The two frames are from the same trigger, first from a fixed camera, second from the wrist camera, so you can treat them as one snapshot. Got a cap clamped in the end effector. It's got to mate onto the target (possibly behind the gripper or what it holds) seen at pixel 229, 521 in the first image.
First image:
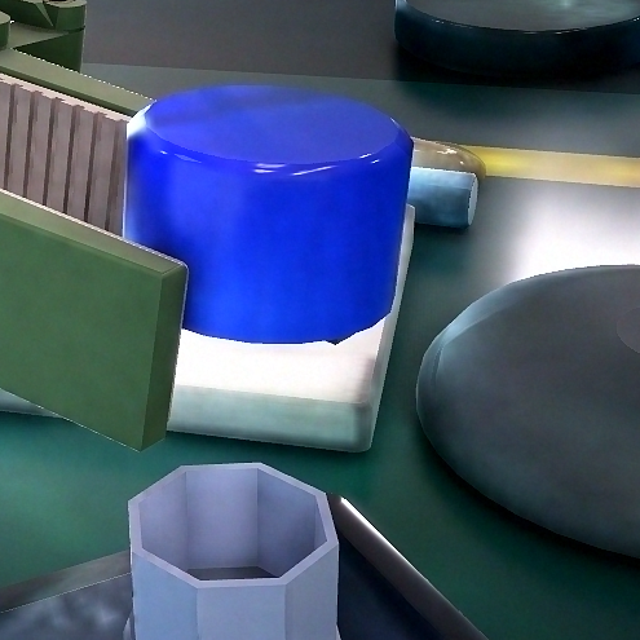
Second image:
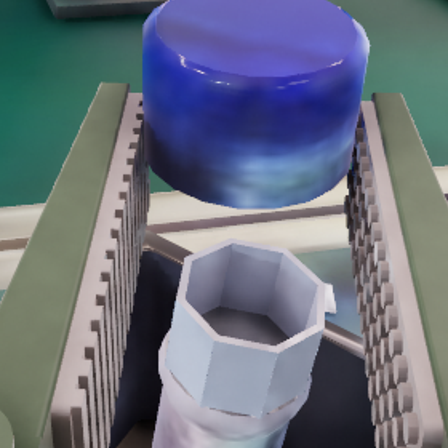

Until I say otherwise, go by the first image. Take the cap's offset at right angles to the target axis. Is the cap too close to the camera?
No.

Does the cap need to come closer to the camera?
Yes.

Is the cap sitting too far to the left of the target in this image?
No

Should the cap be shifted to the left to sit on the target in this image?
Yes

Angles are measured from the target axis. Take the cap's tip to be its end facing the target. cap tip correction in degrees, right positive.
4

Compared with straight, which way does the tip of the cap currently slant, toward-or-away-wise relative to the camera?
Toward the camera

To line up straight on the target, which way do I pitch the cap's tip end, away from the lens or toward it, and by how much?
Away from the lens, 4°
